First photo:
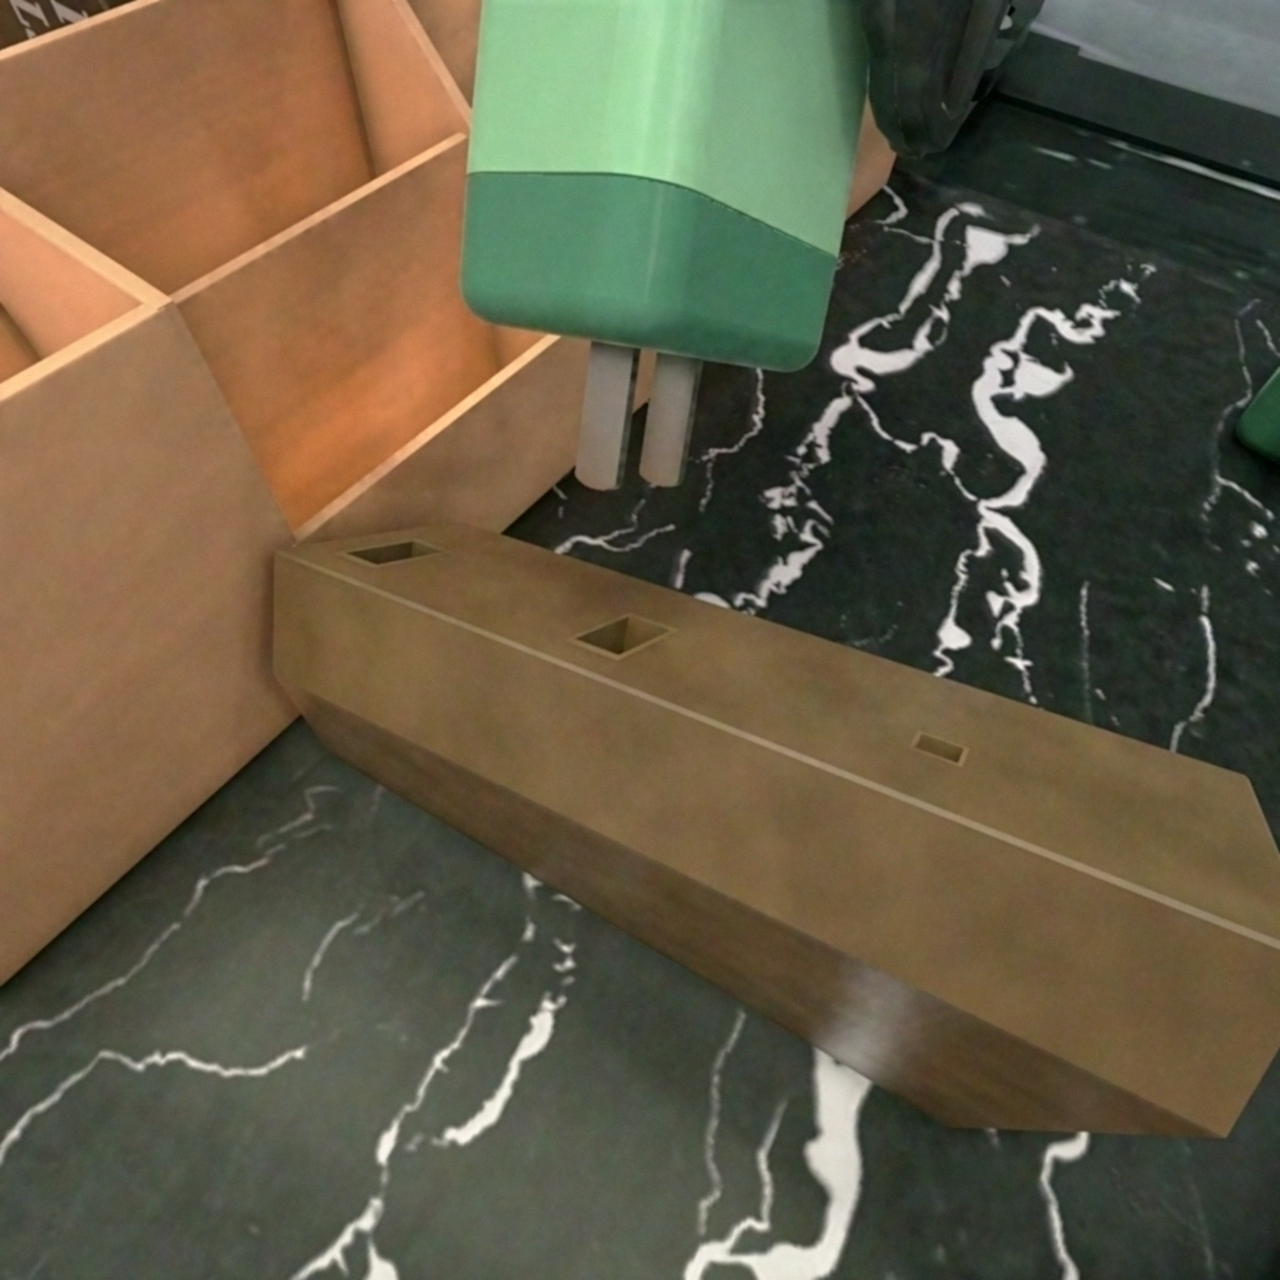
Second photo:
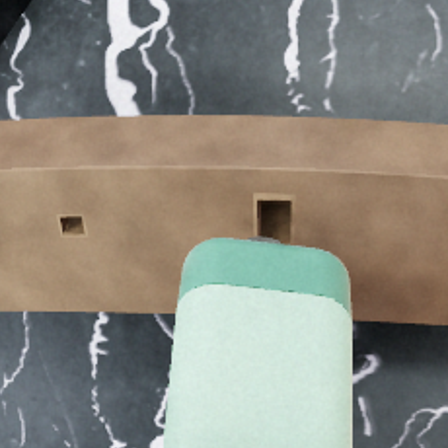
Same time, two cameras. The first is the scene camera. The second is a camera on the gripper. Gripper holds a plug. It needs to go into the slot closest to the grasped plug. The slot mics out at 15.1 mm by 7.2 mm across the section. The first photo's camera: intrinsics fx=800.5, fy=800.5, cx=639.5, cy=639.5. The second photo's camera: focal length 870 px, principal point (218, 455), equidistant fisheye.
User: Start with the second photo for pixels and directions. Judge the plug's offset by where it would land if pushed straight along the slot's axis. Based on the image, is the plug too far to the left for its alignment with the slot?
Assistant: Yes

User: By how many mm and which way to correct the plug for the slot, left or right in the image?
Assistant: 2.3 mm right

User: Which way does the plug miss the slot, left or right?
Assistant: left

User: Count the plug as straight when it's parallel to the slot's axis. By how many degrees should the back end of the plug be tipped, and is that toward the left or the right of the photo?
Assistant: 1.5°, toward the left.

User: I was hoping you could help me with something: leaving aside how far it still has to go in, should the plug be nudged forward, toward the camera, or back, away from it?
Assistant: back

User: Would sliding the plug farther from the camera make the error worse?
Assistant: No

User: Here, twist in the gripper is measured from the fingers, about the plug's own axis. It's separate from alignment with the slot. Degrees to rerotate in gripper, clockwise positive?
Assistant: -6.3°

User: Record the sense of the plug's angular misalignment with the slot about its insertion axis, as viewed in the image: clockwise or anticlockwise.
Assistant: clockwise

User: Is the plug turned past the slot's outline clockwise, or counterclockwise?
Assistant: clockwise
